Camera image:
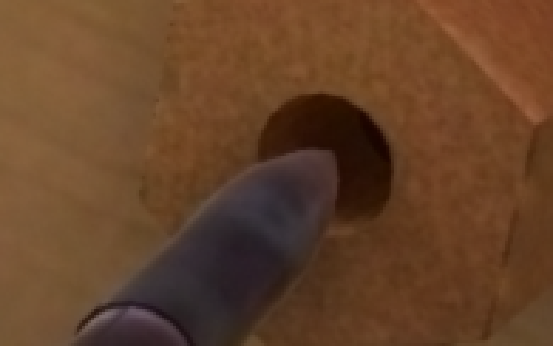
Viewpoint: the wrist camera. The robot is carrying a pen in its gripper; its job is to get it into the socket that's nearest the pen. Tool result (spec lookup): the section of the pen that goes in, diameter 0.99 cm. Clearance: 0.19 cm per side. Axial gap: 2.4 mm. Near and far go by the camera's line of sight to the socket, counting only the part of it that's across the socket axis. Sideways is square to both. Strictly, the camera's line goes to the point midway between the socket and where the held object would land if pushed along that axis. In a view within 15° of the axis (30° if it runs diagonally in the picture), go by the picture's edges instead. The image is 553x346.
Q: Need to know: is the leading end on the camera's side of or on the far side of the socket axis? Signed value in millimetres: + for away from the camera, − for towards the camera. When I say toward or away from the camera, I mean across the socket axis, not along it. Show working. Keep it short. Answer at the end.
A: Leading end at (328, 157), socket at (323, 165)
Gap along the axis ≈ 2.4 mm
Pushed straight in, it lands at (339, 151)
Its miss has a component of 20.9 px towards the camera
Scale that way ≈ 9.56 px/mm
Offset = 20.9 / 9.56 = 2.2 mm
Answer: -2.2

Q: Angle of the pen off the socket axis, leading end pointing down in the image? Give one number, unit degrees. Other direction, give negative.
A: -7

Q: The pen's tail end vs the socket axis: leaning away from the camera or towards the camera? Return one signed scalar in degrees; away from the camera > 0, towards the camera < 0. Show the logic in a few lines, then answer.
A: Leading end at (328, 157)
30 mm back along its center line: (226, 268)
If it were straight, that would be at (165, 247)
The difference has a component of 40.2 px towards the camera
At about 10.64 px/mm, that's 40.2 / 10.64 = 3.8 mm
Its tail end leans asin(3.8 / 30) = 7° that way, so its leading end points away from the camera
Answer: -7
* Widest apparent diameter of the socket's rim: 148 px
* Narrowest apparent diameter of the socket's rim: 129 px
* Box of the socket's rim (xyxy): [257, 94, 392, 236]
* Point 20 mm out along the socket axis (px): (221, 222)
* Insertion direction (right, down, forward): [0.58, -0.17, 0.80]
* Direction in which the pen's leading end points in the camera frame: [0.42, -0.22, 0.88]
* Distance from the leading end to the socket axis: 2.2 mm
